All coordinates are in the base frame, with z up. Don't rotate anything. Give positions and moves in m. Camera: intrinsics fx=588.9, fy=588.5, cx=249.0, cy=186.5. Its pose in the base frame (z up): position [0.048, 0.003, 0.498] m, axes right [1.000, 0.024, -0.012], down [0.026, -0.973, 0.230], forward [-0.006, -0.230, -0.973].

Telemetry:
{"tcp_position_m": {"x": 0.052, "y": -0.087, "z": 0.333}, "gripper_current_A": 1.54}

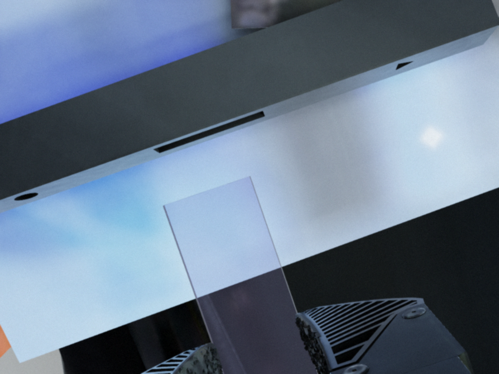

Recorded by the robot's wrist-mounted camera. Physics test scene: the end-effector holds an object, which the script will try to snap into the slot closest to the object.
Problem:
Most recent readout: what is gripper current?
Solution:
1.54 A
